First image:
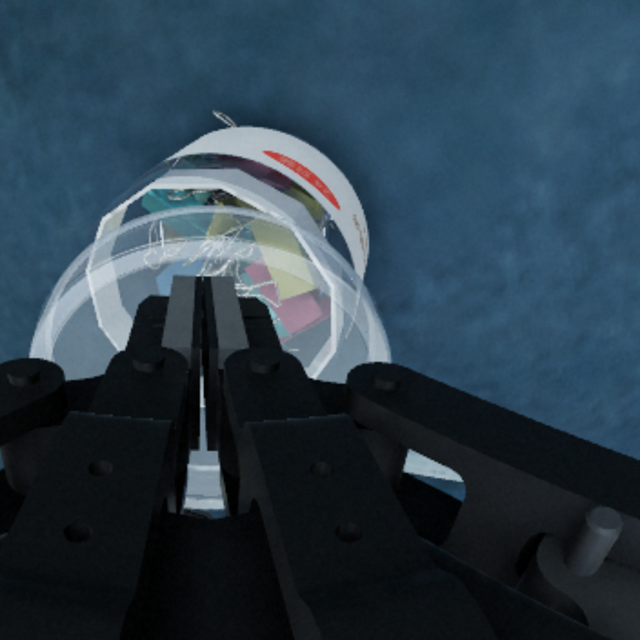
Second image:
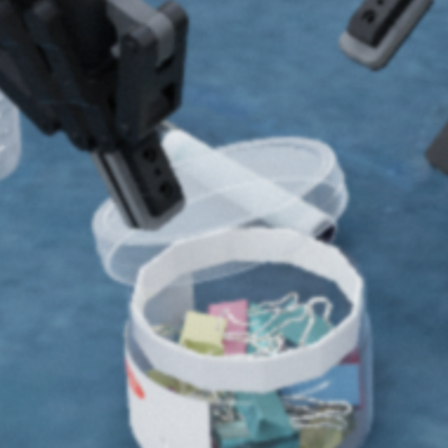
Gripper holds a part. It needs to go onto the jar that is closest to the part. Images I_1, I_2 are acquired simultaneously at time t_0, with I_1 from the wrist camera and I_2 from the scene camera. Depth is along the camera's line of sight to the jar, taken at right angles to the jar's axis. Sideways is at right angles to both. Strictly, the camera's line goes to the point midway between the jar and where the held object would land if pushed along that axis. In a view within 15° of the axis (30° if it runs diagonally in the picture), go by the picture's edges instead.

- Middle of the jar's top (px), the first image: [202, 310]
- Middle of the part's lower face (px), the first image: [210, 361]
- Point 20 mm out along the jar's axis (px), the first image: [179, 343]
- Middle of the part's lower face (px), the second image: [226, 231]
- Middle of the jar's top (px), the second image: [246, 291]
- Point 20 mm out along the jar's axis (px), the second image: [245, 251]
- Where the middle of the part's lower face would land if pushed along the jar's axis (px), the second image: [228, 279]
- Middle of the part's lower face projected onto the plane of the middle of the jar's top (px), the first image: [235, 320]

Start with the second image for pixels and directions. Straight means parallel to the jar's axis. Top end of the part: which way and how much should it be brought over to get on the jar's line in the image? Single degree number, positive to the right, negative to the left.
14°

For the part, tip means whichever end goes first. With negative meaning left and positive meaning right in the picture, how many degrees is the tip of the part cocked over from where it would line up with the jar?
14°

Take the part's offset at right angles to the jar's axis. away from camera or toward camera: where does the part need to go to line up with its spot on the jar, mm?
toward camera, 9.4 mm

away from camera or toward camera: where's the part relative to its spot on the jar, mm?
away from camera, 9.4 mm

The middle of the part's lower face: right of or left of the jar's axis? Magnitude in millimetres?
Left, 7.0 mm

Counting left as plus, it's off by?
7.0 mm

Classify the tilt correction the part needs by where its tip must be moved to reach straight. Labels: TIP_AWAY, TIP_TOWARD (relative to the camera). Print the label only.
TIP_AWAY

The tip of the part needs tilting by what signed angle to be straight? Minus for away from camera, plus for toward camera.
-15°

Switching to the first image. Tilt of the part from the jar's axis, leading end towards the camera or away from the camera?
Away

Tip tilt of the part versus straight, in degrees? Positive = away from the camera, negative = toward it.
+10°

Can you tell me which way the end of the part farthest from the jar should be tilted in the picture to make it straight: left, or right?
Left

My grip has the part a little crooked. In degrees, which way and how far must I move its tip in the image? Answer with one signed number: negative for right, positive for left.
-18°
